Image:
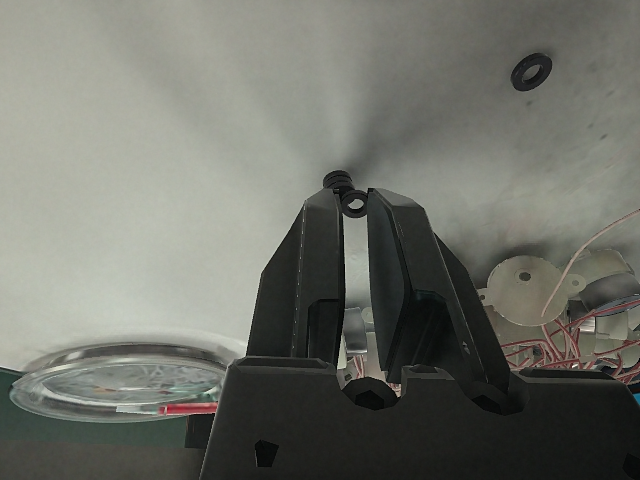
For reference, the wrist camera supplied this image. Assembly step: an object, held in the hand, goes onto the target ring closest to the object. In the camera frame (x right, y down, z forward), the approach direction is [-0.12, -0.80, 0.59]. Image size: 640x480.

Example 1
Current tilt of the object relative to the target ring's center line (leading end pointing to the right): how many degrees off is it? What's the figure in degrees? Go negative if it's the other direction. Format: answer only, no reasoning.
5
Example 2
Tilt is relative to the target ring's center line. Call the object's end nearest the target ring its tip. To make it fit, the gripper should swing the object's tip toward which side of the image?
Left
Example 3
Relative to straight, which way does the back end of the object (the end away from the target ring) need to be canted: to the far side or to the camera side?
Far side
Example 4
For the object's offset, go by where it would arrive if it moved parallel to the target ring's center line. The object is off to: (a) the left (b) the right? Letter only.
b
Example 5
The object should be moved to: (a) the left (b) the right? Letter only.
a
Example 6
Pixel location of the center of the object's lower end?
[355, 202]
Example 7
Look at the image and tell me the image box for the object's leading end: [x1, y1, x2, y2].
[340, 189, 371, 214]
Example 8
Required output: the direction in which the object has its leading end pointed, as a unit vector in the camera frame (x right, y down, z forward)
[0.03, -0.65, 0.76]
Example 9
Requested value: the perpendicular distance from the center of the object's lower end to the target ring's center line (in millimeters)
3.8 mm
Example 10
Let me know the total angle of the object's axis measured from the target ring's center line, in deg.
16 degrees
